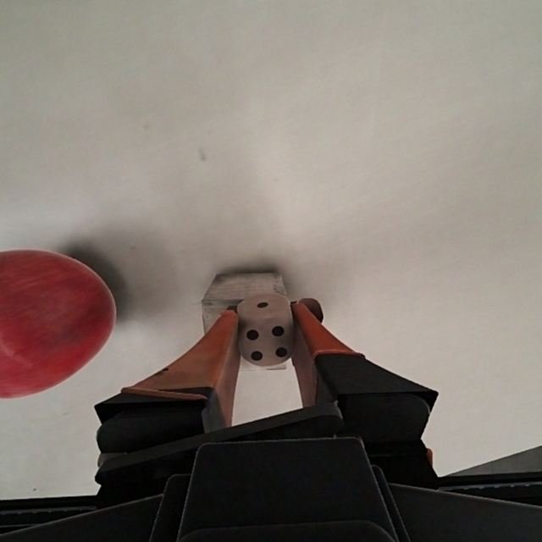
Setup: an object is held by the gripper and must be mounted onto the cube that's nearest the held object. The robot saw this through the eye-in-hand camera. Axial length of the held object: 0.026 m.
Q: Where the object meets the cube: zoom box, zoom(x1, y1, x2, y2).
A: zoom(120, 180, 330, 390)
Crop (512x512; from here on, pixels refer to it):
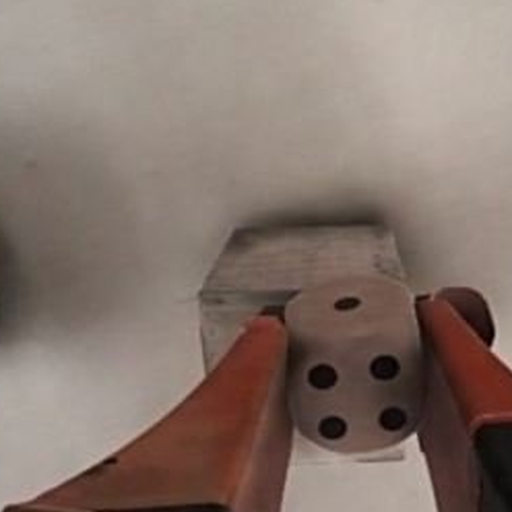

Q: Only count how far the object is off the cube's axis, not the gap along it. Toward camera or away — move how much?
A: 15.3 mm away from the camera.

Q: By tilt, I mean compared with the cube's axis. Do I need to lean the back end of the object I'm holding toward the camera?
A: Yes.

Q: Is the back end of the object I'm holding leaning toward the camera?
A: No.

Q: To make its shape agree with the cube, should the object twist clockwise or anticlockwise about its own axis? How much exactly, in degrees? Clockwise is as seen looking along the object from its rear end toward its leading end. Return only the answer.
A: clockwise, 7.9 degrees
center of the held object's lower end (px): (355, 327)
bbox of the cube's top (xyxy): [194, 287, 408, 470]
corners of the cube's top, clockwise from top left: (194, 292), (408, 287), (406, 463), (212, 470)
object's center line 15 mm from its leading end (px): (356, 364)
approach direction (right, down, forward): [-0.05, -0.29, 0.96]
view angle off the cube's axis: 32.9 degrees
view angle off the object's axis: 29.8 degrees
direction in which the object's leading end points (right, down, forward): [-0.04, -0.33, 0.94]

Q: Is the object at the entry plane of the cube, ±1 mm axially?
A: yes
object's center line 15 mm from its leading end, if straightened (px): (357, 361)
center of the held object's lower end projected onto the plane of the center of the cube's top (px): (355, 326)
